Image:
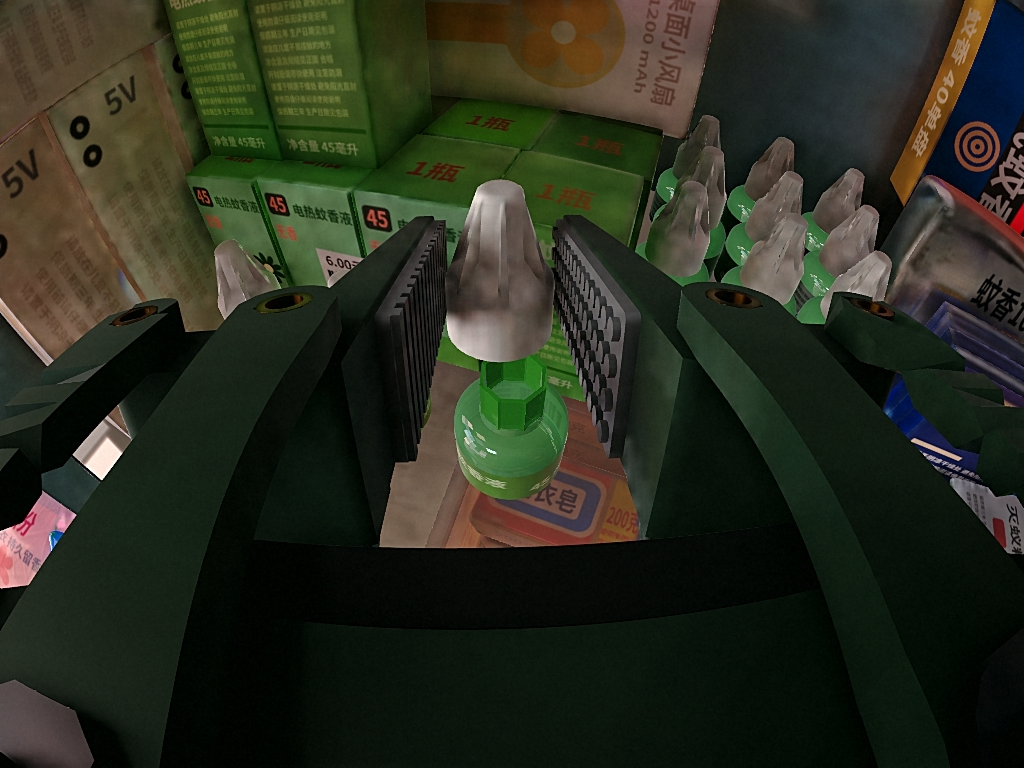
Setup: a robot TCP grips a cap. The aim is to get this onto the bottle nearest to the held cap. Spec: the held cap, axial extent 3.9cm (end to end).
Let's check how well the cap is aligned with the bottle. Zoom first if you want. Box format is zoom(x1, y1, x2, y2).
zoom(280, 100, 660, 480)
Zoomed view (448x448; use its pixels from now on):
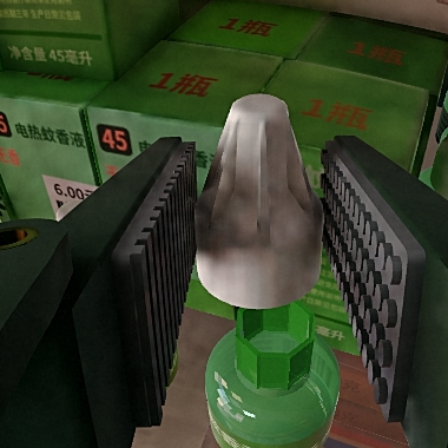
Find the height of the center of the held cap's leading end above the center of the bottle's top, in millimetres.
26 mm
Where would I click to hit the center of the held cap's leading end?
(258, 265)
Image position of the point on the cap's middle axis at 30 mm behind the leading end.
(259, 146)
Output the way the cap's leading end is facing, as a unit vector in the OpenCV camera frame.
[-0.02, 0.66, 0.75]
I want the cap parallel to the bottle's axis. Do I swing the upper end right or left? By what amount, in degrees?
Right, 0.5°
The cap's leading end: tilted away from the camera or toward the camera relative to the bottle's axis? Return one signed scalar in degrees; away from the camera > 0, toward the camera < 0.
-6.3
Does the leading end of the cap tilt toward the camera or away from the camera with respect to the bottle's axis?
Toward
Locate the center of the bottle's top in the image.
(275, 324)
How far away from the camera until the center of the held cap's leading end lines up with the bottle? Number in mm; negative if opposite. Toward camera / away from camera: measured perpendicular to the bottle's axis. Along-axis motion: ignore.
3
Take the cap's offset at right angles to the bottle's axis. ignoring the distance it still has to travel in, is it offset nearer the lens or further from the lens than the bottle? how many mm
nearer the lens, 3 mm
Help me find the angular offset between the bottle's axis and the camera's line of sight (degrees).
35.7°
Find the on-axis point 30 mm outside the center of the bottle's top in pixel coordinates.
(279, 243)
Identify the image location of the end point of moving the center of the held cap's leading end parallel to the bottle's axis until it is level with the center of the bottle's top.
(258, 332)
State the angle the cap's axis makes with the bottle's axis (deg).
6.3°
